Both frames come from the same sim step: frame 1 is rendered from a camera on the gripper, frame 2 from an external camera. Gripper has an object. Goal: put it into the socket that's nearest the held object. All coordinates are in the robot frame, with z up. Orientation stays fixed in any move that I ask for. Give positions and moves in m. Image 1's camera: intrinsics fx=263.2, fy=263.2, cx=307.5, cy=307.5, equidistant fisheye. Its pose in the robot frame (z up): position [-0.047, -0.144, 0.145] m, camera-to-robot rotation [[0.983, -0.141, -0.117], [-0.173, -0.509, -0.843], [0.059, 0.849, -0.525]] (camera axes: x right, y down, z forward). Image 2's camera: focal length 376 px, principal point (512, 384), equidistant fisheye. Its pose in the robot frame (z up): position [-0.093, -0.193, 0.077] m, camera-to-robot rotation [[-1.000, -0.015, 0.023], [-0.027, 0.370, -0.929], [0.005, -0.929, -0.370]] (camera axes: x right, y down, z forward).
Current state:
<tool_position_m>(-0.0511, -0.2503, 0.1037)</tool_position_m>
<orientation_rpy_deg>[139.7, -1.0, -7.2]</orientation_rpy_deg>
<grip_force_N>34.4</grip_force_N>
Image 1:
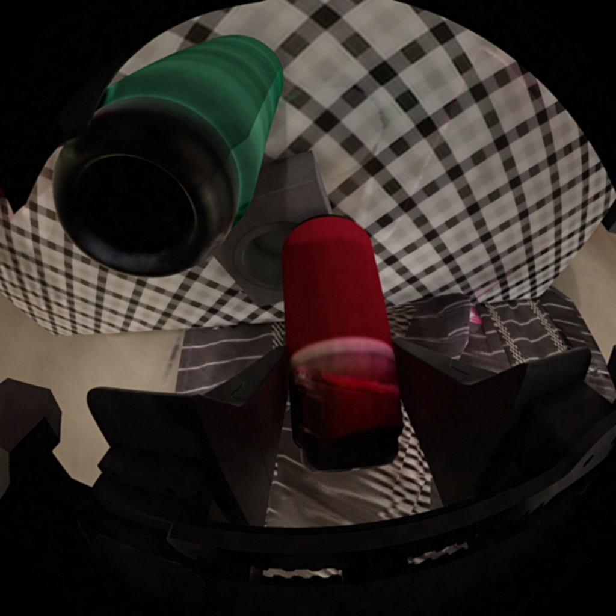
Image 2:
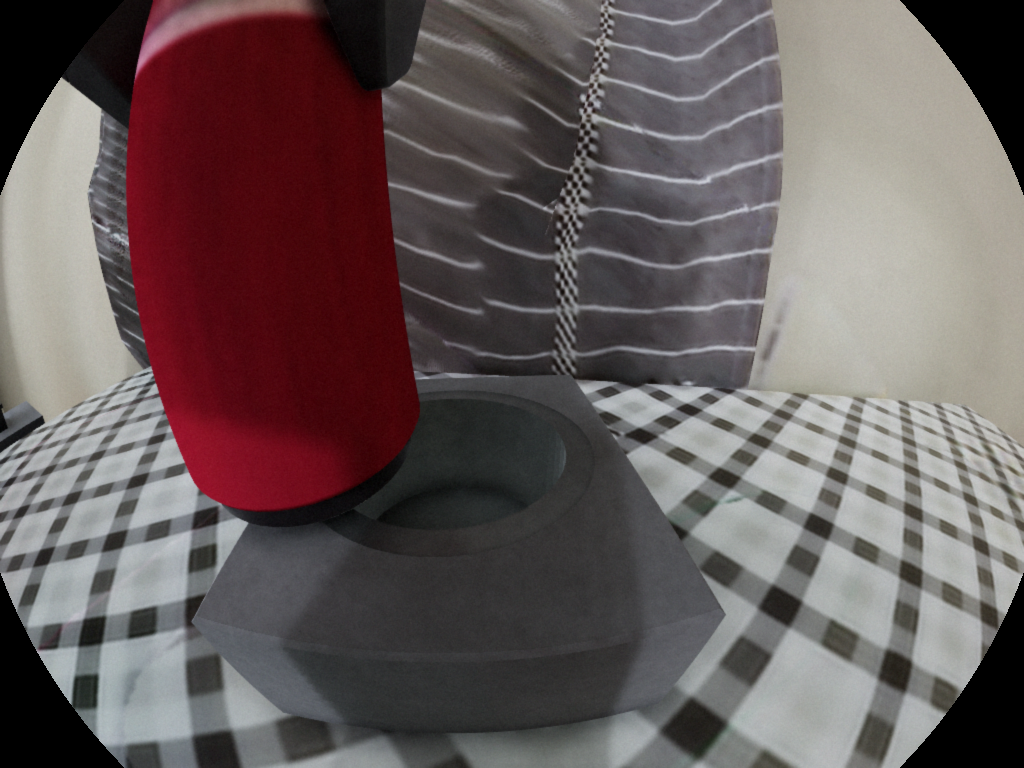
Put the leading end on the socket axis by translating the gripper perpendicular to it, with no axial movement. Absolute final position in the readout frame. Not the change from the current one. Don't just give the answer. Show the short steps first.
Now at (-0.0511, -0.2503, 0.1037)
Move by (-0.0277, -0.0103, 0.0000)
x: -0.0511 - 0.0277 = -0.0788
y: -0.2503 - 0.0103 = -0.2606
z: 0.1037 + 0.0000 = 0.1037
So: (-0.0788, -0.2606, 0.1037)
